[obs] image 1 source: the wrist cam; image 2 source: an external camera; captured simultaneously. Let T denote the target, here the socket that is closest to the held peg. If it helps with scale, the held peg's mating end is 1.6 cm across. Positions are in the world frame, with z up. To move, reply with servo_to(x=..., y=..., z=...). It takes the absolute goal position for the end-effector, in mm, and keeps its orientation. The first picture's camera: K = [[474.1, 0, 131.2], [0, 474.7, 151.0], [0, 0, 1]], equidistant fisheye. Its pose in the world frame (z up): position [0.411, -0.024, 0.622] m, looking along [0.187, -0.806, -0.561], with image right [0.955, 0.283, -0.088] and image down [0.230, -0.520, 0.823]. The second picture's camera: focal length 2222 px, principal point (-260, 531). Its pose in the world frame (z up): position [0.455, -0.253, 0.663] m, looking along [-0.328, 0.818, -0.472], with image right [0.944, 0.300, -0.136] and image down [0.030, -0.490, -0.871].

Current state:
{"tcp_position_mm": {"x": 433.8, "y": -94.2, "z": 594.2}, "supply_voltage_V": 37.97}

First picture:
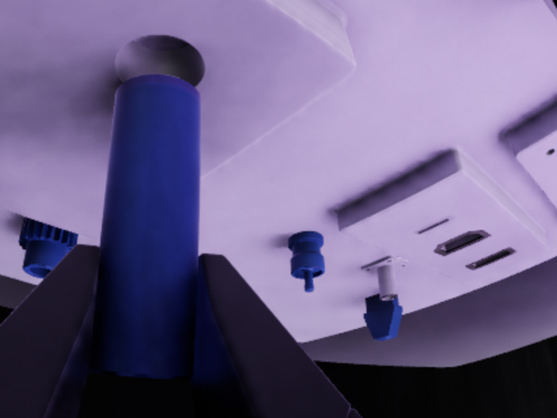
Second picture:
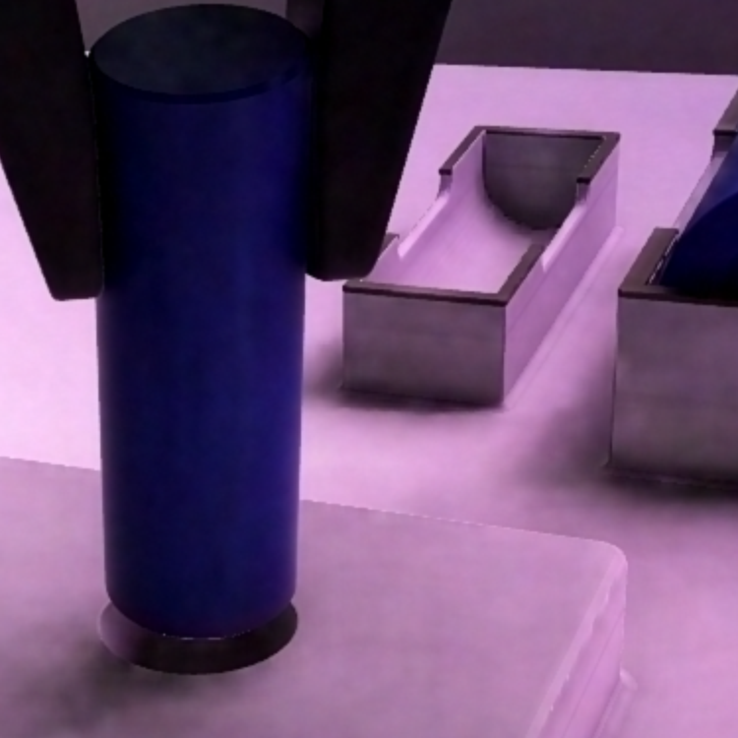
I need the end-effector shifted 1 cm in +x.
servo_to(x=443.8, y=-94.2, z=594.2)
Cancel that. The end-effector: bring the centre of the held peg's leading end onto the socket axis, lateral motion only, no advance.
servo_to(x=433.0, y=-91.9, z=594.2)
